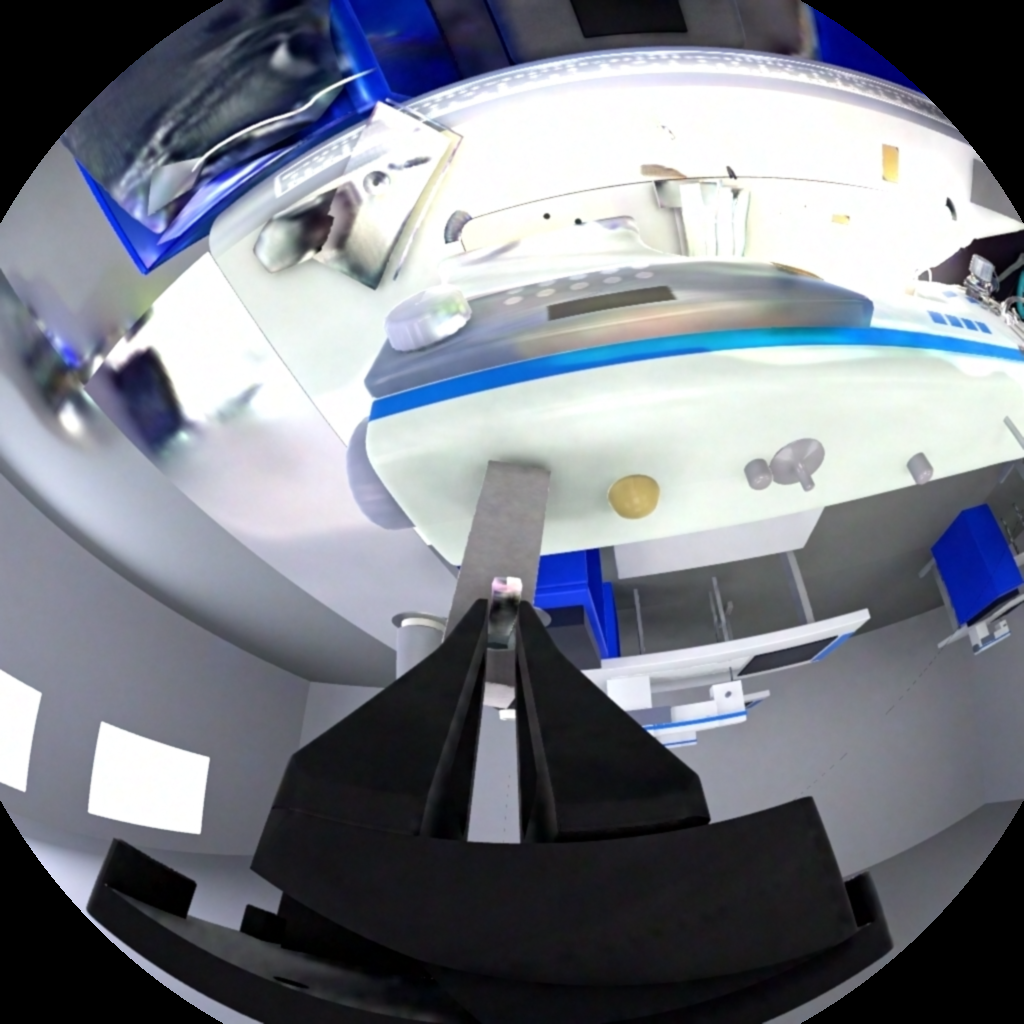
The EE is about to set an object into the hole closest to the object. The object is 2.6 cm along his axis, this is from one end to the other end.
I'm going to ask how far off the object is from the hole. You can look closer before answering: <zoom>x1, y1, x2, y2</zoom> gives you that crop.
<zoom>450, 570, 550, 670</zoom>
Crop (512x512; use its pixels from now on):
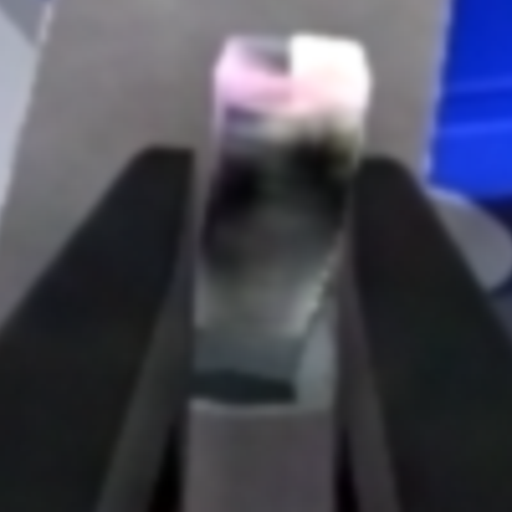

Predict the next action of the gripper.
Swing the object's tail end 2° to the right and 5° toward the viewer, pivoting on its leading end. Shift the object 2.4 mm toward the viewer. Then guide it straight in.

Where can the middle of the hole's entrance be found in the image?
[242, 348]

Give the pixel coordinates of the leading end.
[251, 301]

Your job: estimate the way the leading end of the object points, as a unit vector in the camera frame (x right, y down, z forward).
[-0.10, 0.67, 0.74]

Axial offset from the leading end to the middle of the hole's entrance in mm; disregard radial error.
1.9 mm

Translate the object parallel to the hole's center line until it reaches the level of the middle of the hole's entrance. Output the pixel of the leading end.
[248, 312]

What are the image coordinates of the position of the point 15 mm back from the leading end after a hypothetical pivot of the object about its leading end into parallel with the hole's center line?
[277, 206]
